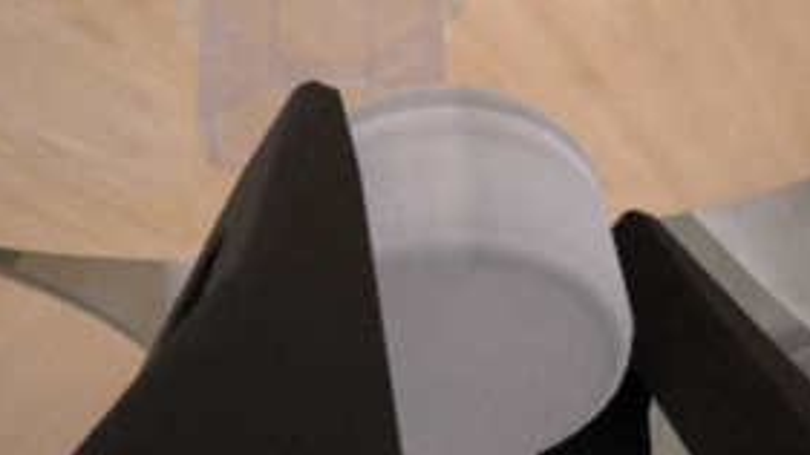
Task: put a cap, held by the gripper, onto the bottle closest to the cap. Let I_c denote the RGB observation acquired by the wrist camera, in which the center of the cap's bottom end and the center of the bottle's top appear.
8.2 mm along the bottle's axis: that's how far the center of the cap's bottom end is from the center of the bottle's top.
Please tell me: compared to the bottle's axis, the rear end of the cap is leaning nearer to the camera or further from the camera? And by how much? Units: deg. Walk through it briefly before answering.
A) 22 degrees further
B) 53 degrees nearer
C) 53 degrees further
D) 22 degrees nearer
If it were straight, the cap would be seen about 66° from end-on
It's seen about 44° from end-on
Its rear end leans 66 - 44 = 22° nearer to the camera, so its leading end points further from the camera
So: D

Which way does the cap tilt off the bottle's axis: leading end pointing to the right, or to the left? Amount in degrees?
Right, 2 degrees

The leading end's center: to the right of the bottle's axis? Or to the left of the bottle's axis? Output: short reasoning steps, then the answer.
Leading end at (438, 198), bottle at (326, 136)
Gap along the axis ≈ 8.2 mm
Pushed straight on, it lands at (433, 126)
Its miss has a component of 107.0 px to the right
Scale that way ≈ 9.59 px/mm
Offset = 107.0 / 9.59 = 11.2 mm
So: Right
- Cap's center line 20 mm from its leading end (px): (447, 359)
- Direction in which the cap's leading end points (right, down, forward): [-0.08, -0.58, 0.81]
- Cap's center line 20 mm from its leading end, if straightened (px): (452, 399)
